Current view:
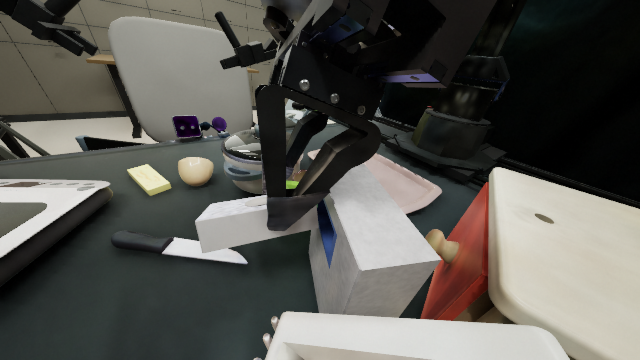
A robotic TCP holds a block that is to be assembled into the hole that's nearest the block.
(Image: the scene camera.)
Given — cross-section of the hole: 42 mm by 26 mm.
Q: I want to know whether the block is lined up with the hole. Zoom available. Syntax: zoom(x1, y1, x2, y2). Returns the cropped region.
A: zoom(160, 120, 360, 320)
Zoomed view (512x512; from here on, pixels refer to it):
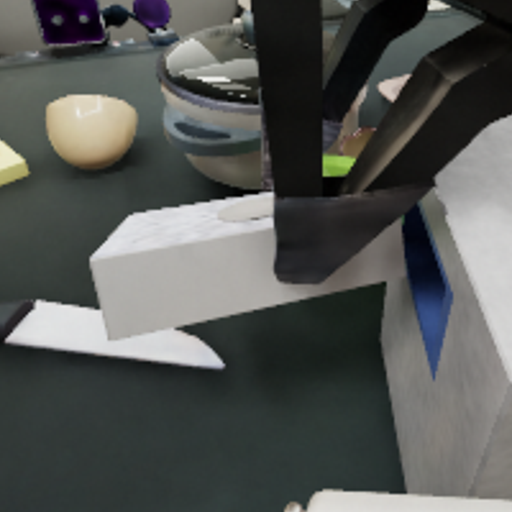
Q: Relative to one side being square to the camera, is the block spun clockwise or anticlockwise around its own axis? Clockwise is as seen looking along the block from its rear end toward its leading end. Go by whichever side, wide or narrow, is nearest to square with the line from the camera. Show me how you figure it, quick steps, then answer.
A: Across its leading end, its midline runs from (383, 188) to (390, 252)
Square to the camera, that would run from (381, 187) to (393, 255)
So it's rolled about 19° clockwise
=> Clockwise
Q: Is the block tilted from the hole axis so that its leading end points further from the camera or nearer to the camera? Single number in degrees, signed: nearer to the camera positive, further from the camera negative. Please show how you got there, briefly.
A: If it were straight, the block would be seen about 80° from end-on
It's seen about 79° from end-on
Its rear end leans 80 - 79 = 1° nearer to the camera, so its leading end points further from the camera
=> -1
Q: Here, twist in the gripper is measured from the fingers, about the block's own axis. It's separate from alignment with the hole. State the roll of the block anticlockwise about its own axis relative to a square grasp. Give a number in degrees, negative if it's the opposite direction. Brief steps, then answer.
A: Across its leading end, its midline runs from (383, 188) to (390, 252)
Square in the fingers, that would run from (386, 192) to (388, 248)
So it's rolled about 17° anticlockwise
=> 17
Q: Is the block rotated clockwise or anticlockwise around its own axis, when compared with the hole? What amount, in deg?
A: 24° anticlockwise
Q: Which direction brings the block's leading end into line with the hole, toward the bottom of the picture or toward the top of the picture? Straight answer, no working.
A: Down
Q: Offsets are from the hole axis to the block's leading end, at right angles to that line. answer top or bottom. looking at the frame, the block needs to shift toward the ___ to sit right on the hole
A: bottom
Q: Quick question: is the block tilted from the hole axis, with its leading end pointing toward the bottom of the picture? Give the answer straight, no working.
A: No
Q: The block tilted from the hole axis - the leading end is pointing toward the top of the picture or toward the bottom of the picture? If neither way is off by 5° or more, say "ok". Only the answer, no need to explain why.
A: Up
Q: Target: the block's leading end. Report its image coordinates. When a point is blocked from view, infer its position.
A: (387, 221)
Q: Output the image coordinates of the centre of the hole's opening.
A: (419, 261)
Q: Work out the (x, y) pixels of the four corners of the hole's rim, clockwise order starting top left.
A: (409, 177), (445, 288), (430, 358), (400, 242)
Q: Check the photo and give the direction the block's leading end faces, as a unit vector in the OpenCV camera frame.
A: [0.95, -0.14, 0.27]
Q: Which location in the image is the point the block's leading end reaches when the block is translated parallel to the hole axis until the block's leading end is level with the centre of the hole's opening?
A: (407, 220)
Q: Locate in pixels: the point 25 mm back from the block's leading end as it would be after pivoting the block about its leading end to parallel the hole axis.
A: (301, 225)
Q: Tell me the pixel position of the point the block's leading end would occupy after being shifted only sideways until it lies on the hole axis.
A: (397, 262)
